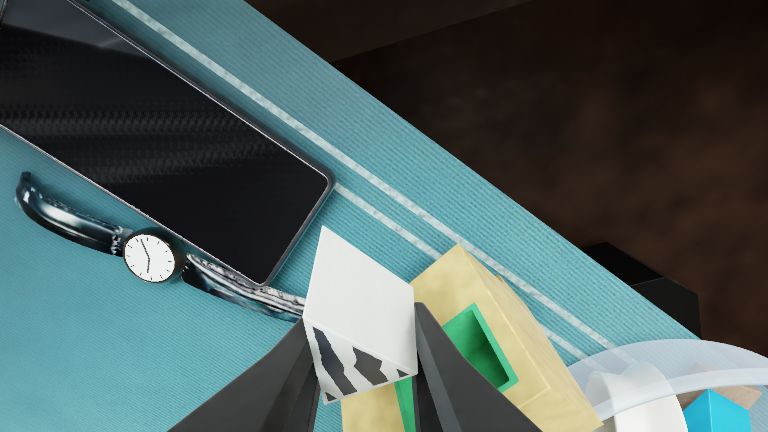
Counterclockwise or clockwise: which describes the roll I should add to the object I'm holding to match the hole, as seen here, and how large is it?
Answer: Counterclockwise, 16.2°.

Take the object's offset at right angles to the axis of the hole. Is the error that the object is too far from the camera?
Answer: Yes

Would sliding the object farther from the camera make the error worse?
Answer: Yes

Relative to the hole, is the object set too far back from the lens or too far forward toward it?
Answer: Too far back from the lens, 8 mm.

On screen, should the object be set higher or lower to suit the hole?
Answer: higher

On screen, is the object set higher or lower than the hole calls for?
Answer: lower
